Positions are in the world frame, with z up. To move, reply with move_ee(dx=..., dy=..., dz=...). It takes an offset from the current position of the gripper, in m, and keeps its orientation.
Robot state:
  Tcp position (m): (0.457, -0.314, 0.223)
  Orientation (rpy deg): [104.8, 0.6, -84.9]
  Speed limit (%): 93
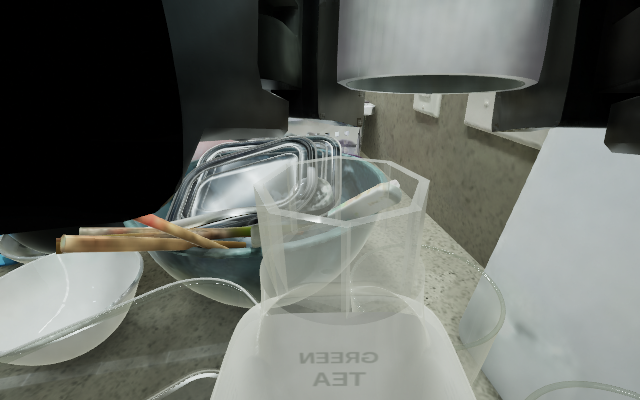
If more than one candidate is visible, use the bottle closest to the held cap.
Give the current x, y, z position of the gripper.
(0.457, -0.314, 0.223)

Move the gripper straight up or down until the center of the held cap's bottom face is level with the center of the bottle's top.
move_ee(dx=0.000, dy=0.000, dz=-0.011)
